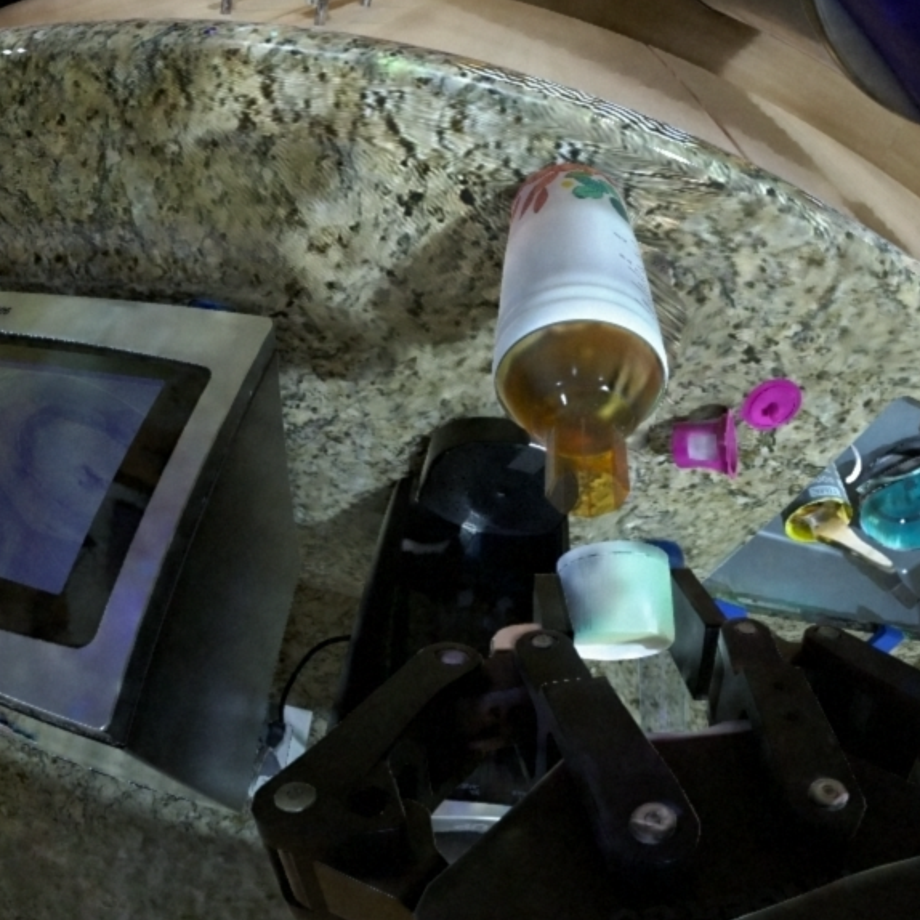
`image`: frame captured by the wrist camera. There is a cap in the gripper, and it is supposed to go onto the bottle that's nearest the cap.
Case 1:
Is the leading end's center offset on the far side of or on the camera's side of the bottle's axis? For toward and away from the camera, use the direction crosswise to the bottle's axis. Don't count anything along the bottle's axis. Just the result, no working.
Camera's side

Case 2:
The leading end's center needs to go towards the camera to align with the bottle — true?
No

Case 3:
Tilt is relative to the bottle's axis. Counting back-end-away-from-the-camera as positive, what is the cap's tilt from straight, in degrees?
8 degrees

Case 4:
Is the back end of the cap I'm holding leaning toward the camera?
No.

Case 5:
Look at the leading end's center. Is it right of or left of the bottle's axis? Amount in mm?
Right, 6.6 mm

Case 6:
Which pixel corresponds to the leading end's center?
(612, 563)

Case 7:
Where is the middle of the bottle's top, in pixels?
(587, 494)

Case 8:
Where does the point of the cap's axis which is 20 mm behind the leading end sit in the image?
(615, 631)

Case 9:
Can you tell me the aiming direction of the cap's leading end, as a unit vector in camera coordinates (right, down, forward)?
[0.04, -0.88, 0.47]

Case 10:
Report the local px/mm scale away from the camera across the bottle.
1.9

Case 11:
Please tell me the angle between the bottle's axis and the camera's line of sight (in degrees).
52 degrees

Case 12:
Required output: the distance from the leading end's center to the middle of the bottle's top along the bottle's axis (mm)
27.5 mm

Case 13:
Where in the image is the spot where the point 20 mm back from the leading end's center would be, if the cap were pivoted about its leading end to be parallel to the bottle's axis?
(615, 627)

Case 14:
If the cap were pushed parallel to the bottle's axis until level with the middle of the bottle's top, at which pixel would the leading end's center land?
(608, 486)
